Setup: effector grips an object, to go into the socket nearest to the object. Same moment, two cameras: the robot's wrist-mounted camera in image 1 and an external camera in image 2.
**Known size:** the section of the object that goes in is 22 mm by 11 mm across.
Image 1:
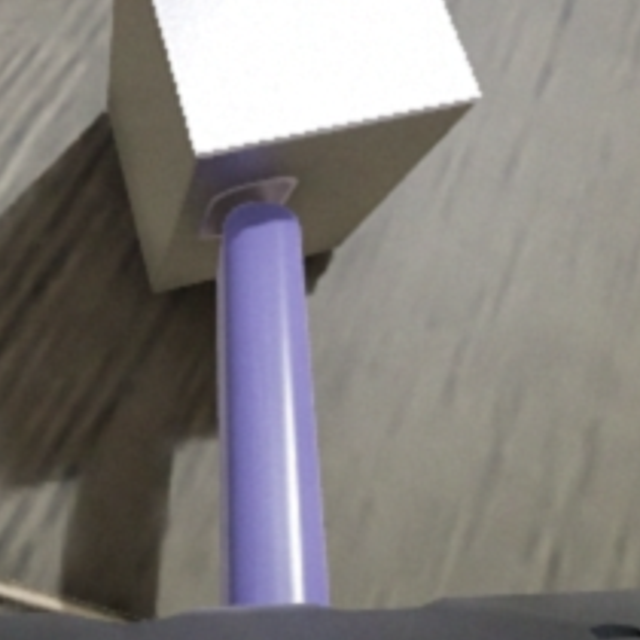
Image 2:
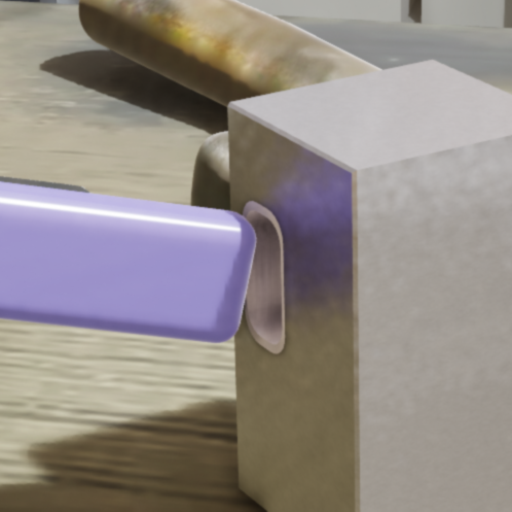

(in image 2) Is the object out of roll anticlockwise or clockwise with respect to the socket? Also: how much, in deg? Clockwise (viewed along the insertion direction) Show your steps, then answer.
Across its leading end, its midline runs from (233, 336) to (256, 222)
Matched to the socket, that would run from (232, 335) to (257, 223)
So it's rolled about 2° anticlockwise
So: 2 degrees anticlockwise
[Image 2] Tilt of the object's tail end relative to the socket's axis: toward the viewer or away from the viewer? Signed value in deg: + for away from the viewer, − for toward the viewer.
9
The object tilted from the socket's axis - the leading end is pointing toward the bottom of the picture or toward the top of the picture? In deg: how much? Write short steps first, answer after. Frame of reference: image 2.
Leading end at (244, 279)
30 mm back along its center line: (71, 259)
If it were straight, that would be at (84, 318)
The difference has a component of 61.6 px toward the top of the picture
At about 6.11 px/mm, that's 61.6 / 6.11 = 10.1 mm
Its tail end leans asin(10.1 / 30) = 20° that way, so its leading end points toward the bottom of the picture
So: 20 degrees down
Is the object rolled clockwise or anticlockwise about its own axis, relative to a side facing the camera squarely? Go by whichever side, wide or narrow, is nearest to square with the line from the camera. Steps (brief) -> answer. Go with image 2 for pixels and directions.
Across its leading end, its midline runs from (233, 336) to (256, 222)
Square to the camera, that would run from (237, 339) to (252, 220)
So it's rolled about 16° clockwise
So: clockwise
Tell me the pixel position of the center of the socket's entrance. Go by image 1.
(244, 210)
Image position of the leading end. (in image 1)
(255, 232)
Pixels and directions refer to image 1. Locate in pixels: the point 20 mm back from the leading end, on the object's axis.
(261, 358)
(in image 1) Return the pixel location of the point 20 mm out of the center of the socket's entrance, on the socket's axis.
(281, 338)
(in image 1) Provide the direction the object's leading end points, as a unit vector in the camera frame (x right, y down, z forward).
[-0.06, -0.79, 0.62]
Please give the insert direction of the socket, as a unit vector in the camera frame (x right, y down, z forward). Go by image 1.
[-0.29, -0.90, 0.34]
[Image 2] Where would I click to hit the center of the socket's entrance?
(263, 277)
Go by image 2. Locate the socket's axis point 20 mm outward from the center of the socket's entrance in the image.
(158, 303)
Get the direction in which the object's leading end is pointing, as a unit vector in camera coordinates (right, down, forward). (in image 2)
[0.97, 0.12, 0.21]
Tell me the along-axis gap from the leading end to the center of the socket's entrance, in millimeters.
3.9
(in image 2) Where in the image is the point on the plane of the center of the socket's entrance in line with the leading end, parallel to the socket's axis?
(265, 275)
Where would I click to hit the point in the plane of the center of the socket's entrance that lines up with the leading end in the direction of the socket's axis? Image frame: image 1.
(248, 208)
